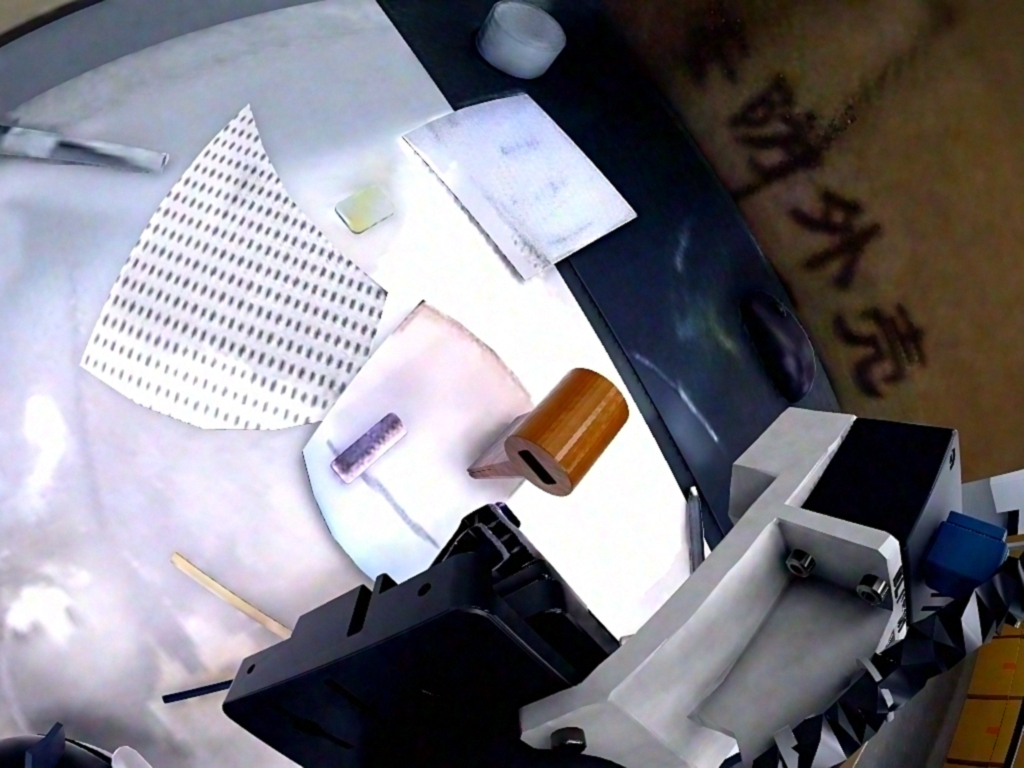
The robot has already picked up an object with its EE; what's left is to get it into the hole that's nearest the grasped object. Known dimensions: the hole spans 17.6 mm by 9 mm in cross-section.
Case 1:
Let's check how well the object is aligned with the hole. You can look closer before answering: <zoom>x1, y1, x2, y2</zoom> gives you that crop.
<zoom>470, 450, 580, 560</zoom>
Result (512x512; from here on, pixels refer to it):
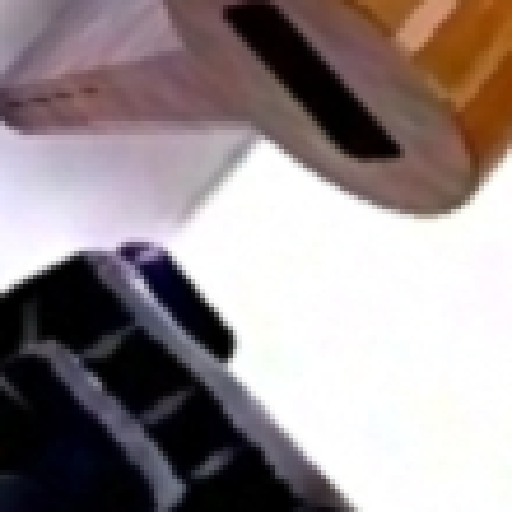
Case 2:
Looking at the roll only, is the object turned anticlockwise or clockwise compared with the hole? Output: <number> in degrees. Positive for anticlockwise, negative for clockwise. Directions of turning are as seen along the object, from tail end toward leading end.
-8.3
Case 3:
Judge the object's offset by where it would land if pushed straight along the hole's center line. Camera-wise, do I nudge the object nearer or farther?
nearer
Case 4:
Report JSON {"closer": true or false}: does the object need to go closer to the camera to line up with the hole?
{"closer": true}
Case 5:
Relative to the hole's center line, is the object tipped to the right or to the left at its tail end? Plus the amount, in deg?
Left, 0.2°
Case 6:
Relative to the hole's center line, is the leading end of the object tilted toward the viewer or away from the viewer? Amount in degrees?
Toward, 0.3°
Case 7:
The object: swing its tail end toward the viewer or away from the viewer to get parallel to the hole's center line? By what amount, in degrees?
Toward, 0.3°
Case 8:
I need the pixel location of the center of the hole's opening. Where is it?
(311, 82)
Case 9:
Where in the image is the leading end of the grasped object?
(189, 287)
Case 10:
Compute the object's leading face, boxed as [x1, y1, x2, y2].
[129, 229, 248, 344]
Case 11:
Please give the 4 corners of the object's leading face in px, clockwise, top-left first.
(129, 229), (157, 234), (248, 344), (220, 337)
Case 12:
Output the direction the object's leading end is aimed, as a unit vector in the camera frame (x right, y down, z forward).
[0.62, -0.62, 0.47]
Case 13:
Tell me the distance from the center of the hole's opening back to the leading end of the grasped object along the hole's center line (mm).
18.7 mm
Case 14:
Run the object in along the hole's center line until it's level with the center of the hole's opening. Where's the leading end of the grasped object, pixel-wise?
(333, 119)
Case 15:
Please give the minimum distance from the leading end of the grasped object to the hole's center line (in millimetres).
4.3 mm
